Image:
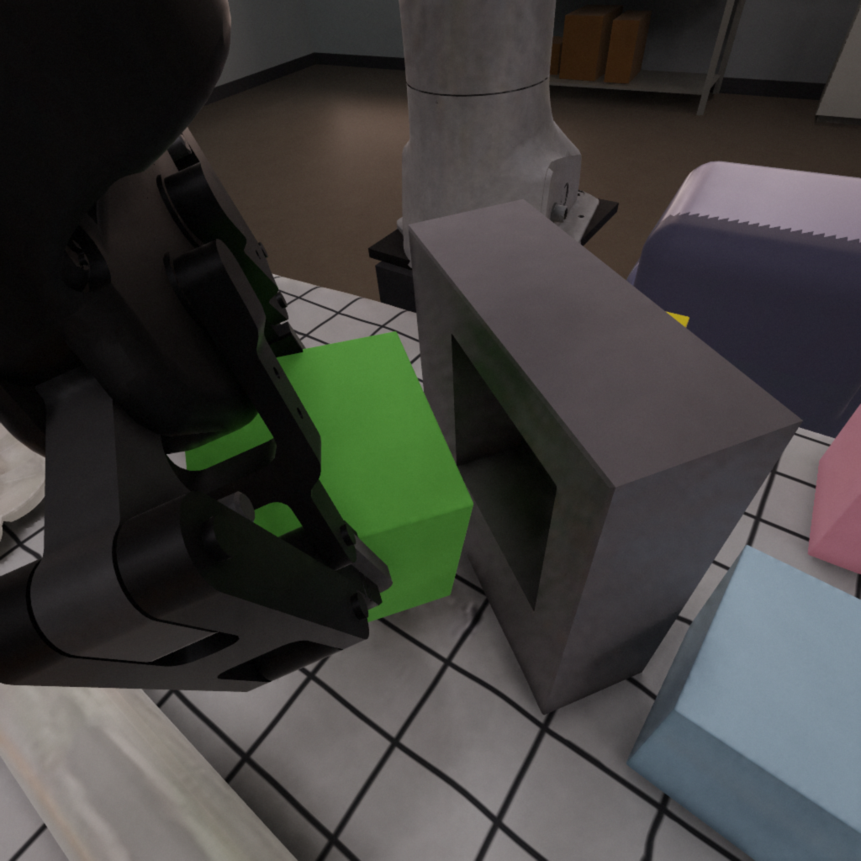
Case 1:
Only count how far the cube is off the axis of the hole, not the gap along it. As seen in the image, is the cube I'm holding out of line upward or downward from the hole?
upward
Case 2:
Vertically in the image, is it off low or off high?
High
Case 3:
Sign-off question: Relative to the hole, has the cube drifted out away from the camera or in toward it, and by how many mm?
Out away from the camera, 5.0 mm
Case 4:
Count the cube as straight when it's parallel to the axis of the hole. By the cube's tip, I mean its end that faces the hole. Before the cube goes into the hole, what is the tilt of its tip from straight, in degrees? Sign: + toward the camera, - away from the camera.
-3.1°
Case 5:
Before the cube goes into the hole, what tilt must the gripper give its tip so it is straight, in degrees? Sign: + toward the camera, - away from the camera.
+3.1°
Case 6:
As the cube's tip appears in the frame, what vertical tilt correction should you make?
Tip tilted up
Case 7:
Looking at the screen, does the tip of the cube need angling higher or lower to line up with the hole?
Higher
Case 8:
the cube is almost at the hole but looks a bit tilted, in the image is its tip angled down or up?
its tip is angled down.
